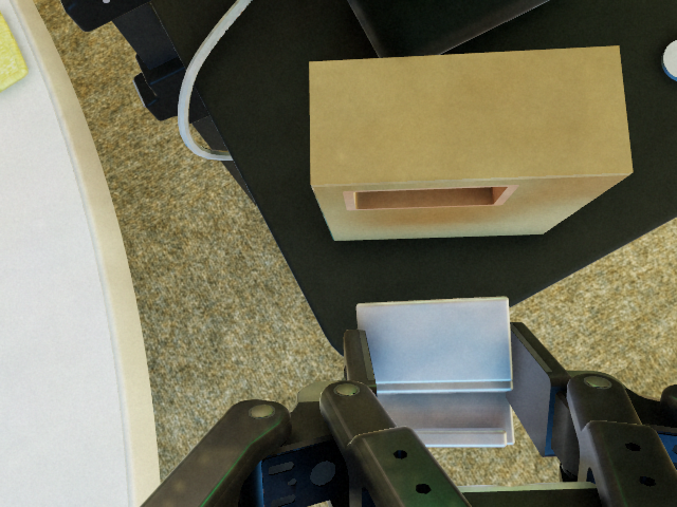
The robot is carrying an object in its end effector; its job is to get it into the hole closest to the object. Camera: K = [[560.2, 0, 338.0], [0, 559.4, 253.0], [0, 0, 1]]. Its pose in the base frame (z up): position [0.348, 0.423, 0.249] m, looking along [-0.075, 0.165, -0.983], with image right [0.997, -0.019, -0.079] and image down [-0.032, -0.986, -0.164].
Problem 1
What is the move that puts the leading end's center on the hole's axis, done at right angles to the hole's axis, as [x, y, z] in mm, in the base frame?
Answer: [-0.2, 0.0, 3.9]

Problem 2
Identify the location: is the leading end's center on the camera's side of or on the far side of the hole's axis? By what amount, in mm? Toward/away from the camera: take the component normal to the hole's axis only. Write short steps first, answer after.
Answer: Leading end at [431, 301], hole at [426, 198]
Gap along the axis ≈ 31.0 mm
Pushed straight in, it lands at [426, 201]
Its miss has a component of 3.2 px away from the camera
Scale that way ≈ 0.82 px/mm
Offset = 3.2 / 0.82 = 3.9 mm
Answer: far side, 3.9 mm

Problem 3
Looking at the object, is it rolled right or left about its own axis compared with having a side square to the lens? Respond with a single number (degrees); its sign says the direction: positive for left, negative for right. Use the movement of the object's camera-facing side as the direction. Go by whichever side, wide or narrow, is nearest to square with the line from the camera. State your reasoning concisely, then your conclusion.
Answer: Across its leading end, its midline runs from [360, 305] to [505, 298]
Square to the camera, that would run from [360, 305] to [504, 298]
So it's rolled about 2° left
Answer: 2

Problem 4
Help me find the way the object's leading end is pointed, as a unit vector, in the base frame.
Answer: [-0.01, 1.00, 0.00]

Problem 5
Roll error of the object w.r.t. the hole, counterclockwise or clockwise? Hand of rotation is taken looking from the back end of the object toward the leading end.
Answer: counterclockwise

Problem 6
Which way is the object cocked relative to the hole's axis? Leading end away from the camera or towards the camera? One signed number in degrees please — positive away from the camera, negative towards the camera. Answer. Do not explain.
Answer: 0

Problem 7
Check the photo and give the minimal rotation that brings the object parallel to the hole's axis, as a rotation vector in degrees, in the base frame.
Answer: [0, 0, -1]

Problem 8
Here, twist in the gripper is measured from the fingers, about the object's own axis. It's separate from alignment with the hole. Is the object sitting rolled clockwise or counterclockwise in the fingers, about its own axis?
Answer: counterclockwise

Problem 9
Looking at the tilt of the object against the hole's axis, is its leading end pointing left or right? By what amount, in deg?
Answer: left, 1 deg

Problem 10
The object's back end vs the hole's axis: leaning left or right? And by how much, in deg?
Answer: right, 1 deg
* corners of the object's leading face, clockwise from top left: [355, 302], [508, 295], [502, 301], [365, 307]
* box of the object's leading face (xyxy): [355, 295, 508, 307]
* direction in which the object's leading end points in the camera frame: [-0.03, -0.98, 0.17]
